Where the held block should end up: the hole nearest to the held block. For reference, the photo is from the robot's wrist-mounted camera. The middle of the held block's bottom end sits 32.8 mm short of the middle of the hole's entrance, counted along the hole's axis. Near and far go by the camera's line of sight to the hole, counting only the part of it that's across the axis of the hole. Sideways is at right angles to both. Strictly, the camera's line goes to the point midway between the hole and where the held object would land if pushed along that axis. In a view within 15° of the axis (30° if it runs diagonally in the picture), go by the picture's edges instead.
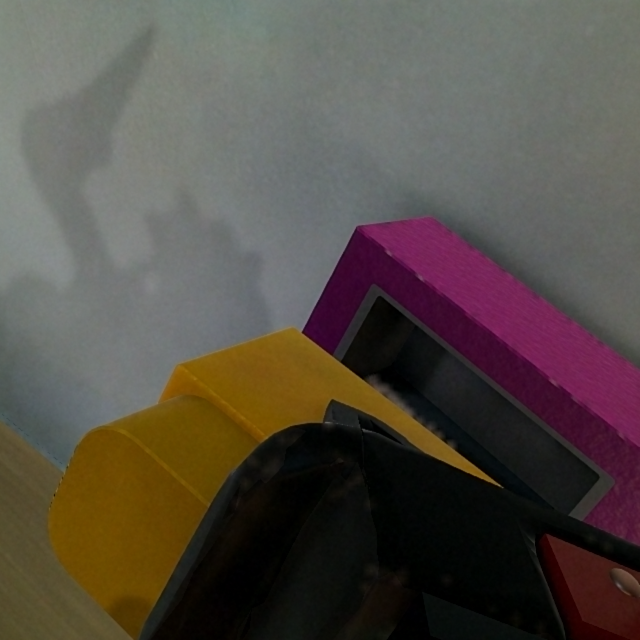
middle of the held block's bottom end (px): [374, 475]
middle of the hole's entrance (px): [446, 430]
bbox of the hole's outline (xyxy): [322, 294, 601, 575]
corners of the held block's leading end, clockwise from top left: [291, 324], [549, 522], [459, 633], [229, 437]
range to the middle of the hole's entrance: 18.5 cm
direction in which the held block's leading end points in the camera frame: [0.46, -0.15, 0.88]
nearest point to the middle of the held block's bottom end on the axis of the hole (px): [370, 476]
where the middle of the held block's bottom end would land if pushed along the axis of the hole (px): [449, 430]

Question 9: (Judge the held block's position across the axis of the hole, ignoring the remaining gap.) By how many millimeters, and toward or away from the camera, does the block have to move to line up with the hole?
0.9 mm away from the camera.

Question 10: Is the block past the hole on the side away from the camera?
No

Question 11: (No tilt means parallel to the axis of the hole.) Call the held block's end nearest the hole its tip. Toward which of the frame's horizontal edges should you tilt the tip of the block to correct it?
Toward the bottom edge

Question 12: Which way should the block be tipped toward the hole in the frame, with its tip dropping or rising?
dropping

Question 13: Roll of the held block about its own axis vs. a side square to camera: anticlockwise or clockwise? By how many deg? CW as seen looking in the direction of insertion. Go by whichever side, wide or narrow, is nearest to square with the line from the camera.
14° anticlockwise

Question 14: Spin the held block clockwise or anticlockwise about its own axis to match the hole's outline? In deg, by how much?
1° clockwise

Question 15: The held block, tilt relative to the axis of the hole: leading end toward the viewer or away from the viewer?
away
